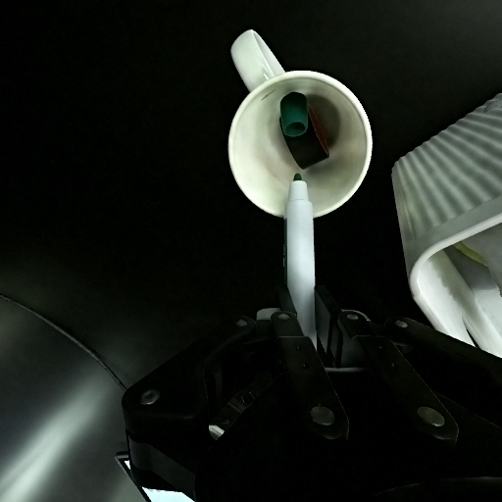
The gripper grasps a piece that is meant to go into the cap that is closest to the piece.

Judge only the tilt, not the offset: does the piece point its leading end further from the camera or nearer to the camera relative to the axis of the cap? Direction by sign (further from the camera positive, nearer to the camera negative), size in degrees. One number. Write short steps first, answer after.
Leading end at (297, 174)
50 mm back along its center line: (298, 249)
If it were straight, that would be at (299, 248)
The difference has a component of 1.6 px further from the camera
At about 0.48 px/mm, that's 1.6 / 0.48 = 3.3 mm
Its rear end leans asin(3.3 / 50) = 4° that way, so its leading end points nearer to the camera
Final answer: -4

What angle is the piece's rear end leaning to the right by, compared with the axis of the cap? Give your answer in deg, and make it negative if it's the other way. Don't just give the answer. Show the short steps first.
Leading end at (297, 174)
50 mm back along its center line: (298, 249)
If it were straight, that would be at (299, 248)
The difference has a component of 1.0 px to the left
At about 1.68 px/mm, that's 1.0 / 1.68 = 0.6 mm
Its rear end leans asin(0.6 / 50) = 1° that way, so its leading end points to the right
Final answer: -1

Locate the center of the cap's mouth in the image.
(295, 129)

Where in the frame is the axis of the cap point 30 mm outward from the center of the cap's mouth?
(296, 167)

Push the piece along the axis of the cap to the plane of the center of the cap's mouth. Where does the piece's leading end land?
(296, 128)
